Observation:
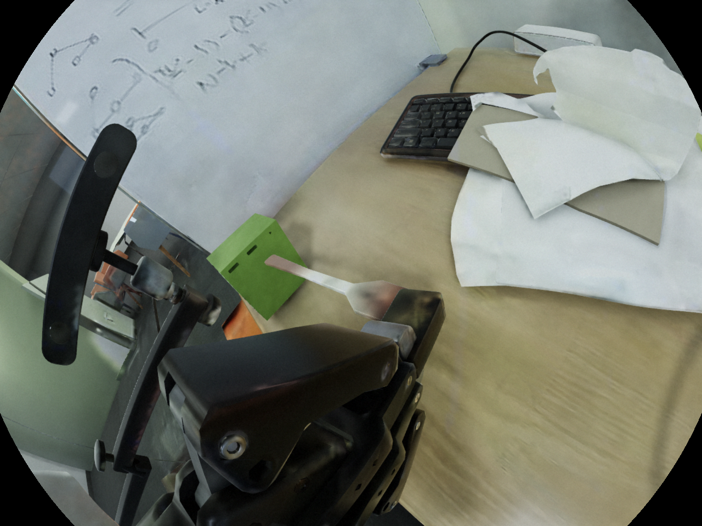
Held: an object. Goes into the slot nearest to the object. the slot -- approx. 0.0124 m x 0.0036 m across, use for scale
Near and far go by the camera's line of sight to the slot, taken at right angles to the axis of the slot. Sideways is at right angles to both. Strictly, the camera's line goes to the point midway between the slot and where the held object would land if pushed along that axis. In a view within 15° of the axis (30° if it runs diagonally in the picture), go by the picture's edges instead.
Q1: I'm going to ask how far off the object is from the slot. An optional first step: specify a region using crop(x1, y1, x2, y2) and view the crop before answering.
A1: crop(200, 220, 300, 320)
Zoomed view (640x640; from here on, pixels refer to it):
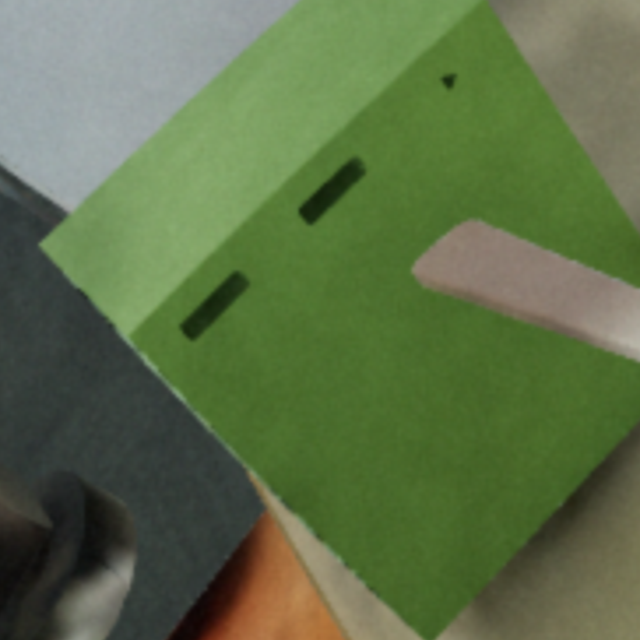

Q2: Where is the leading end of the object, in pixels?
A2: (441, 249)

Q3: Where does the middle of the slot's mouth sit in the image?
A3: (332, 190)

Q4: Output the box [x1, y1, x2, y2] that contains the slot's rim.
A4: [298, 157, 366, 223]

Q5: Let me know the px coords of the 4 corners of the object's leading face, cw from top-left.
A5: (406, 265), (464, 216), (475, 233), (417, 282)

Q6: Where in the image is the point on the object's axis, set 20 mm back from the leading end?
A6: (509, 275)

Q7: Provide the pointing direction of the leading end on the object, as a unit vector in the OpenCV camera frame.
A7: [-0.68, -0.18, 0.71]

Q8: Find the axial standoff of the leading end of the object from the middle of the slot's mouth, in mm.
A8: 28.7 mm

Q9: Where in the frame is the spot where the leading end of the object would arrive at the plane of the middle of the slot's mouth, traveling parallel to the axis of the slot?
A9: (351, 196)

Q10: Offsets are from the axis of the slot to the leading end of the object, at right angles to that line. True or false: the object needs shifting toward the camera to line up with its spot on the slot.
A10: True

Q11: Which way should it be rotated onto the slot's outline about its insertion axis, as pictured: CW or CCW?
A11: CCW

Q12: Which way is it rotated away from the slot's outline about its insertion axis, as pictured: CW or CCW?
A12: CW

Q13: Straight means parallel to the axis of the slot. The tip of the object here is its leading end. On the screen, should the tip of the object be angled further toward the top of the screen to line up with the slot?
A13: Yes

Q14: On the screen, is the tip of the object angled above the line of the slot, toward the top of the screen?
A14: No

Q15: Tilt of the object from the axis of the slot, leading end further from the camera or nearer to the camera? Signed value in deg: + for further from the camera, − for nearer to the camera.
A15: 6

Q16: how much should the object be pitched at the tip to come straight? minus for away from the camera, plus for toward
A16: +6°
